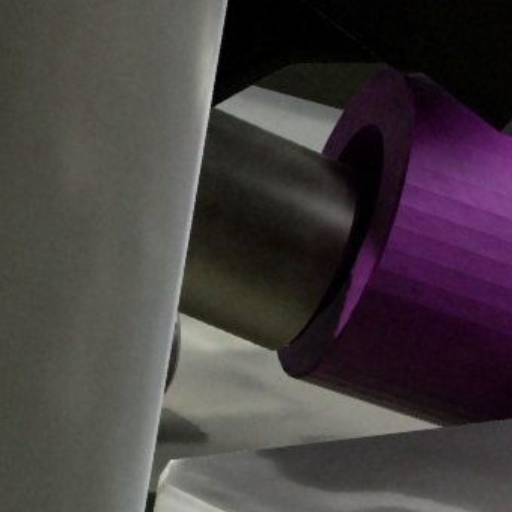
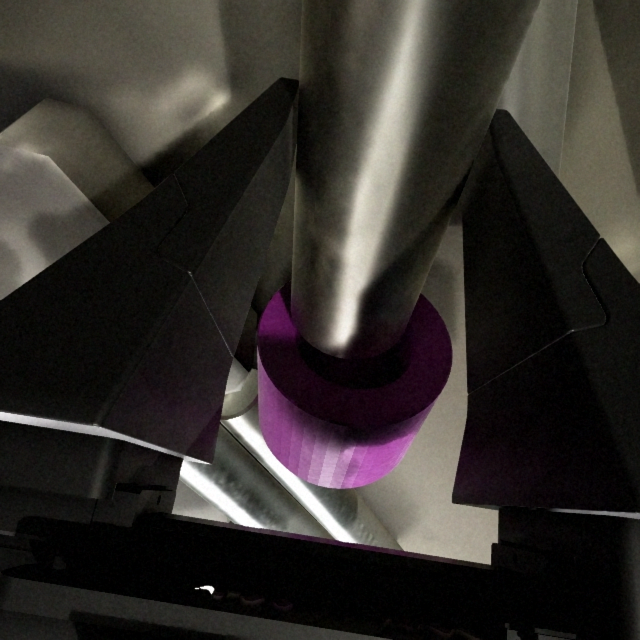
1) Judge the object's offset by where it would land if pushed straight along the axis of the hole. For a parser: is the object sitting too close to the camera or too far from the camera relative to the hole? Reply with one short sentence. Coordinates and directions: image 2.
It is too far from the camera.
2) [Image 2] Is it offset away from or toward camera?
Away
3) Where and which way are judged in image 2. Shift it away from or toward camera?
Toward
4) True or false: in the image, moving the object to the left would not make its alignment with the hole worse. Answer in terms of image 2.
False
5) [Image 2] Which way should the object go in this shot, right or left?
It should go right.
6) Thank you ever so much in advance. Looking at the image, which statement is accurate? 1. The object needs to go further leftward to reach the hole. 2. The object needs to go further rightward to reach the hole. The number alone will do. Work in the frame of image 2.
2
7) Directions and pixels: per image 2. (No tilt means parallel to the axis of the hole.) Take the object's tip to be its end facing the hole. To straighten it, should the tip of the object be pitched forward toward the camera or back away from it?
The tip should be pitched forward toward the camera.
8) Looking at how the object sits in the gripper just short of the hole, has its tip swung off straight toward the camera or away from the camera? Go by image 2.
Its tip has swung 5° away from the camera.
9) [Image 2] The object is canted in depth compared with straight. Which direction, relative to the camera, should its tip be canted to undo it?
Toward the camera
